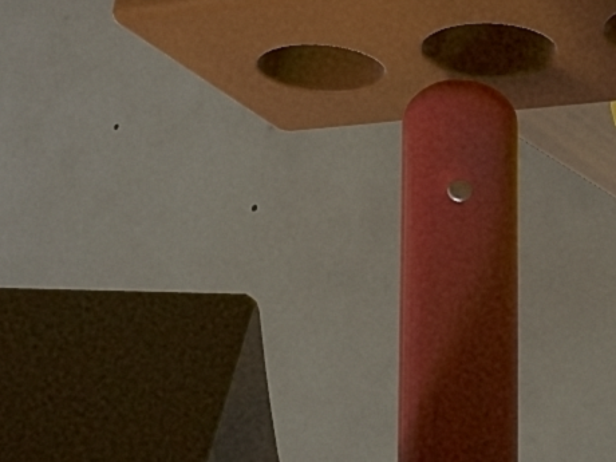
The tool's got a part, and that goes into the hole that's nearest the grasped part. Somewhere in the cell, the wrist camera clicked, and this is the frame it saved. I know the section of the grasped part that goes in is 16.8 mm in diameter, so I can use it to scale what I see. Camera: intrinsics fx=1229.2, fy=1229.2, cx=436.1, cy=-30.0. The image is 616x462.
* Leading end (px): (460, 88)
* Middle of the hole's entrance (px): (488, 50)
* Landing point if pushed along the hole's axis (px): (461, 50)
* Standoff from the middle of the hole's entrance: 6.0 mm
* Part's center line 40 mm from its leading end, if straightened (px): (454, 371)
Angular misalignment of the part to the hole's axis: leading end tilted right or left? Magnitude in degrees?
Left, 1°
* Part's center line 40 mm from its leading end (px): (458, 366)
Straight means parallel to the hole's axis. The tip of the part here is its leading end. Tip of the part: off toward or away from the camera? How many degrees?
Away, 5°
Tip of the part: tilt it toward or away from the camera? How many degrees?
Toward, 5°
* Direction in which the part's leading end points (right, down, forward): [0.02, -0.86, 0.52]
